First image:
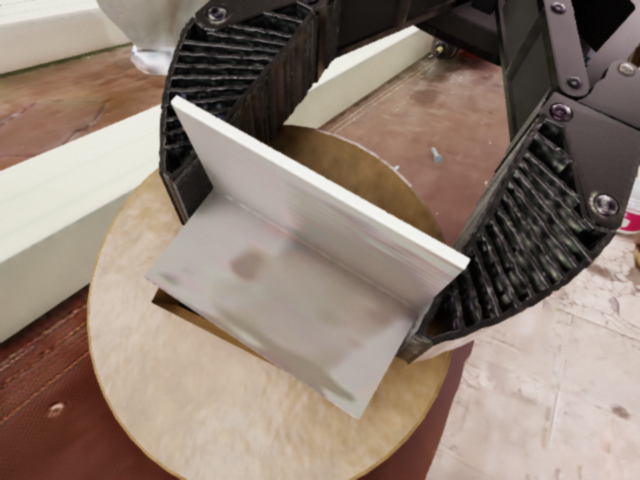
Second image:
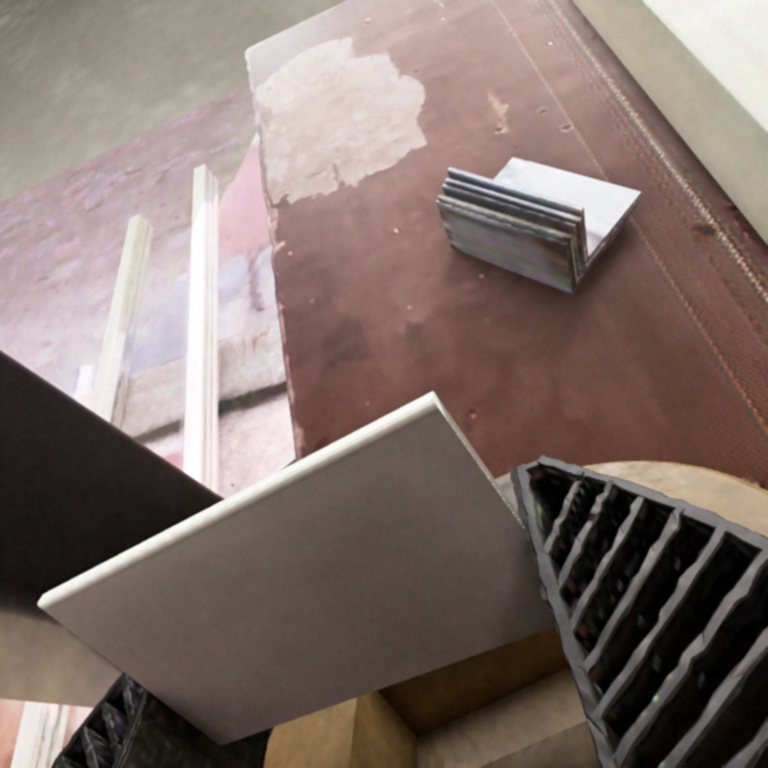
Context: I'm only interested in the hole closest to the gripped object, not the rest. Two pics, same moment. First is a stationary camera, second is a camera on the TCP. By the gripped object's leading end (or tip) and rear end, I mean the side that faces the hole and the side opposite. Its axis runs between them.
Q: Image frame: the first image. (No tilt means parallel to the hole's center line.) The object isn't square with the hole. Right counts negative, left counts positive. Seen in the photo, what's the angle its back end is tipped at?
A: -3°
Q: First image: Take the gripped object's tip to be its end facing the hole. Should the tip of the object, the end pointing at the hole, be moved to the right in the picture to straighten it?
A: Yes
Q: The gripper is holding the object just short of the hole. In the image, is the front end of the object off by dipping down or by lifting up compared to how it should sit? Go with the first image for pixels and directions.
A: down
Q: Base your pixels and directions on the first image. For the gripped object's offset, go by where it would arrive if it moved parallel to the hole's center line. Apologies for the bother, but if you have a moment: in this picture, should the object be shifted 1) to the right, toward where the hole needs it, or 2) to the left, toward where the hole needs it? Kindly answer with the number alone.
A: 2
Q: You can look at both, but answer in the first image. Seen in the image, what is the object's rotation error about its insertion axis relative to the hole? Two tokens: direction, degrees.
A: clockwise 6
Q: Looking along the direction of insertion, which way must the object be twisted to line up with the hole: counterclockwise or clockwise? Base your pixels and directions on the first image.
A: counterclockwise
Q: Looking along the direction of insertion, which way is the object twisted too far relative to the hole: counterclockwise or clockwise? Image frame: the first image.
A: clockwise
